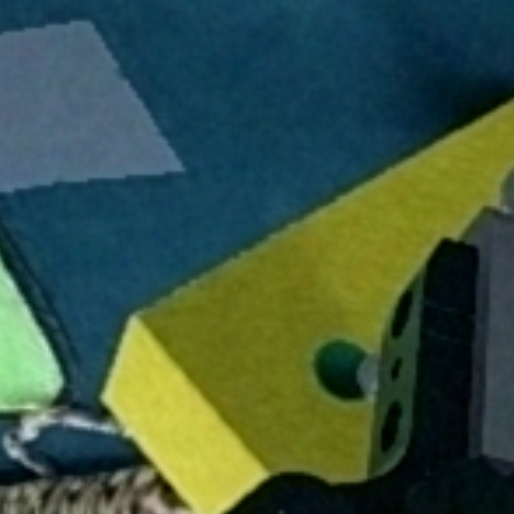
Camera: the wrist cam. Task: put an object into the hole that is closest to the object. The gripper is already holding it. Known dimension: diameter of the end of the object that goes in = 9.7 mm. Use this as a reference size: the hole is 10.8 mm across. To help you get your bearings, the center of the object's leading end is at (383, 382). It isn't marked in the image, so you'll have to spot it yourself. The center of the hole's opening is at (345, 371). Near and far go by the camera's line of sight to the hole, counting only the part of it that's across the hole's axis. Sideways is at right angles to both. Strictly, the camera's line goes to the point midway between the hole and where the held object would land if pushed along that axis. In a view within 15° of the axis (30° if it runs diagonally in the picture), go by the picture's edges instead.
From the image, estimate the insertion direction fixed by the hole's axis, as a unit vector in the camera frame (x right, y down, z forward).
[-0.43, 0.57, 0.70]
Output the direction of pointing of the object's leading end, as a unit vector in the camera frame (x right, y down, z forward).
[-0.44, 0.59, 0.68]
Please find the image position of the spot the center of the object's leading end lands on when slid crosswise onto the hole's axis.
(359, 352)
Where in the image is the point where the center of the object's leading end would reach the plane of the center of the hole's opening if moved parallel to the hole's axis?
(368, 400)
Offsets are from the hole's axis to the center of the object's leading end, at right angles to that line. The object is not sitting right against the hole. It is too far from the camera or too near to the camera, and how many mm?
Too near to the camera, by 1.9 mm.
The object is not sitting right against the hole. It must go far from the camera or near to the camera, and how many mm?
Far from the camera, by 1.9 mm.
